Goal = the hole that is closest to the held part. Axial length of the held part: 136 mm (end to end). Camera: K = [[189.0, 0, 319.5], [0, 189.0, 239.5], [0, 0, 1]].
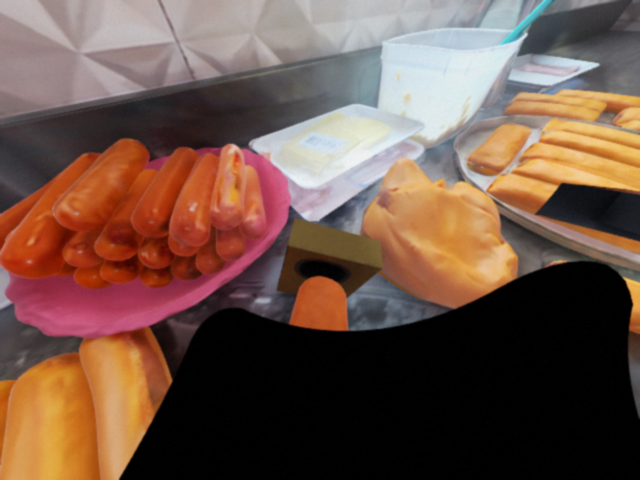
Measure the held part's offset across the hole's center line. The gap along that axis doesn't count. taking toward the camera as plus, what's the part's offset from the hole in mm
+7.0 mm
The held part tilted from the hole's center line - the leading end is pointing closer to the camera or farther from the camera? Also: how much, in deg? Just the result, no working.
1° farther
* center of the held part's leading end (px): (322, 279)
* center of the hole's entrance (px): (322, 272)
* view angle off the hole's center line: 62°
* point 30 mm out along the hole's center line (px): (316, 325)
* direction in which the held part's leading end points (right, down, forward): [0.09, -0.78, 0.62]
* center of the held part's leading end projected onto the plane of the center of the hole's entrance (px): (323, 266)
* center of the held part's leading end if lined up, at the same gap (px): (321, 284)
